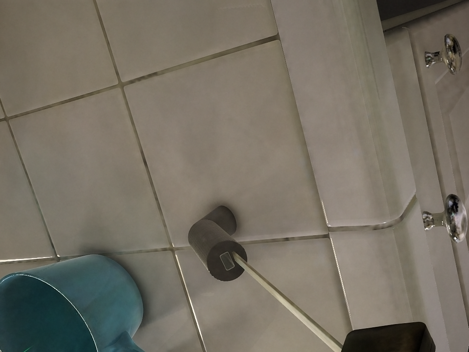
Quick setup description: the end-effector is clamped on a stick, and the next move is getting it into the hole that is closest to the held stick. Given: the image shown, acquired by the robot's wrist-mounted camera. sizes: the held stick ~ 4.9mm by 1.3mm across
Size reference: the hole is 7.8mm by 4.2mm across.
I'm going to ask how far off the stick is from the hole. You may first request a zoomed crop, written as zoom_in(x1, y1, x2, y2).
zoom_in(190, 200, 290, 300)
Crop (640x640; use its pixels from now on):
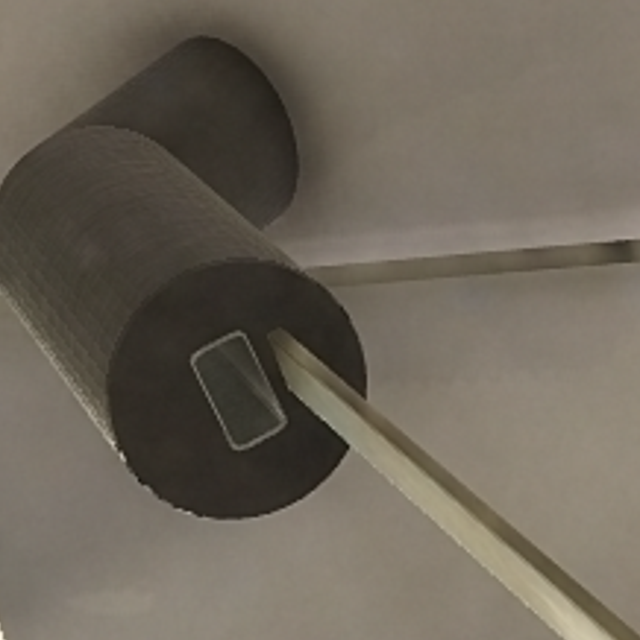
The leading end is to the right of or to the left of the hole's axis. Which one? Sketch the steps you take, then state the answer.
Leading end at x=285, y=358, hole at x=238, y=391
Gap along the axis ≈ 1.7 mm
Pushed straight in, it lands at x=280, y=353
Its miss has a component of 41.9 px to the right
Scale that way ≈ 13.12 px/mm
Offset = 41.9 / 13.12 = 3.2 mm
Final answer: right
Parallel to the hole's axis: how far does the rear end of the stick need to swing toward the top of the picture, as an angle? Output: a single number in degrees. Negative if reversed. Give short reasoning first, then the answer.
Leading end at x=285, y=358
50 mm back along its center line: x=521, y=567
If it were straight, that would be at x=472, y=544
The difference has a component of 26.6 px toward the bottom of the picture
At about 16.02 px/mm, that's 26.6 / 16.02 = 1.7 mm
Its rear end leans asin(1.7 / 50) = 2° that way, so its leading end points toward the top of the picture
Final answer: 2
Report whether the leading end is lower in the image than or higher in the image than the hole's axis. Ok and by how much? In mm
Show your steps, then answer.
Leading end at x=285, y=358, hole at x=238, y=391
Gap along the axis ≈ 1.7 mm
Pushed straight in, it lands at x=280, y=353
Its miss has a component of 35.1 px toward the top of the picture
Scale that way ≈ 13.14 px/mm
Offset = 35.1 / 13.14 = 2.7 mm
Final answer: higher, 2.7 mm
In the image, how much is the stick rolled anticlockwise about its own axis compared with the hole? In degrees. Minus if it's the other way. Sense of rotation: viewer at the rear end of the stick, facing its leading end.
-3
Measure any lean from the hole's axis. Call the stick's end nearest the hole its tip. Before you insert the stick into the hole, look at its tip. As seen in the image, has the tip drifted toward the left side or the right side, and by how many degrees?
The left side, 4 degrees
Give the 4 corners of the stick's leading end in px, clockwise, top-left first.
x=266, y=333, x=281, y=326, x=305, y=383, x=289, y=391
